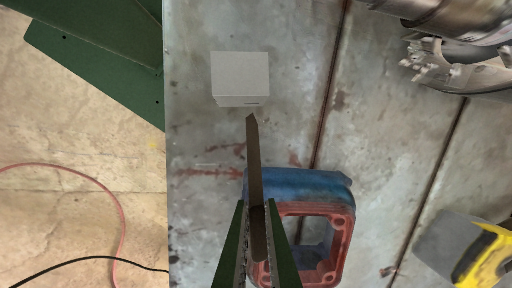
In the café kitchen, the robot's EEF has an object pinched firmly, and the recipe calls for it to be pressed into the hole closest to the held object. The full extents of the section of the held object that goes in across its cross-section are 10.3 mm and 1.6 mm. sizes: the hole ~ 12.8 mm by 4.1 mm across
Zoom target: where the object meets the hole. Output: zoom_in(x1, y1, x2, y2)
zoom_in(210, 70, 310, 170)
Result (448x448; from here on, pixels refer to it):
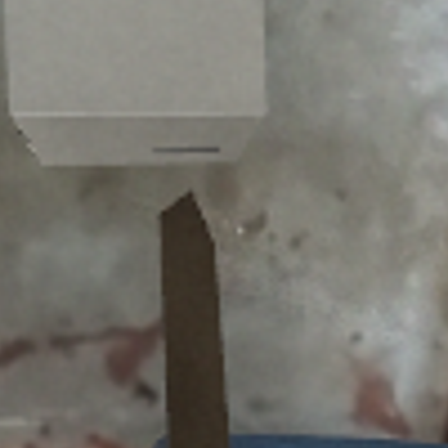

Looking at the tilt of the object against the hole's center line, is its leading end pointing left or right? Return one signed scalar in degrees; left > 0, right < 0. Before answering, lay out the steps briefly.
Leading end at (185, 190)
30 mm back along its center line: (195, 355)
If it were straight, that would be at (192, 355)
The difference has a component of 3.0 px right
At about 5.48 px/mm, that's 3.0 / 5.48 = 0.5 mm
Its tail end leans asin(0.5 / 30) = 1° that way, so its leading end points left
So: 1

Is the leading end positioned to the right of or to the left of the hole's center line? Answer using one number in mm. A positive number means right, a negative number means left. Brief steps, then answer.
Leading end at (185, 190), hole at (187, 150)
Gap along the axis ≈ 8.2 mm
Pushed straight in, it lands at (184, 145)
Its miss has a component of 2.9 px left
Scale that way ≈ 5.43 px/mm
Offset = 2.9 / 5.43 = 0.5 mm
So: -0.5
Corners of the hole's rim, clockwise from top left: (153, 147), (222, 146), (219, 152), (152, 153)
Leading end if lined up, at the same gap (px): (188, 194)
